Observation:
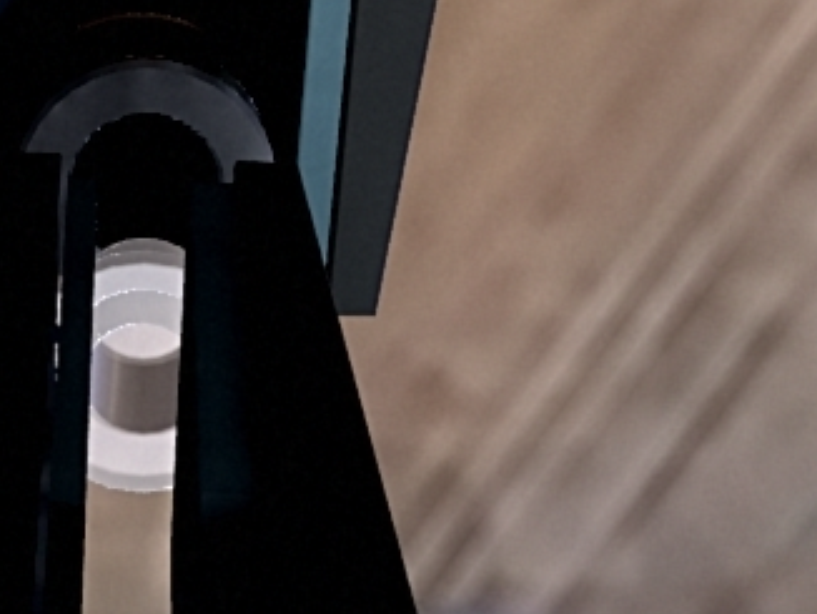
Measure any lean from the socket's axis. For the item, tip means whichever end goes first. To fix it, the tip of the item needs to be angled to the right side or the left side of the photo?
It needs to be angled to the left side.

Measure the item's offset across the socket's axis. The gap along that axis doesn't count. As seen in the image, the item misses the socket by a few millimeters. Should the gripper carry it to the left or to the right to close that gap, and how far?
To the right, 1 mm

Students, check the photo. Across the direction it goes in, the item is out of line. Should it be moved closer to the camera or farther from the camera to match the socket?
Closer

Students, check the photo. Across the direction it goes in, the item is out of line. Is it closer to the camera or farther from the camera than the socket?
Farther

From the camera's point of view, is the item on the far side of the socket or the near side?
The far side
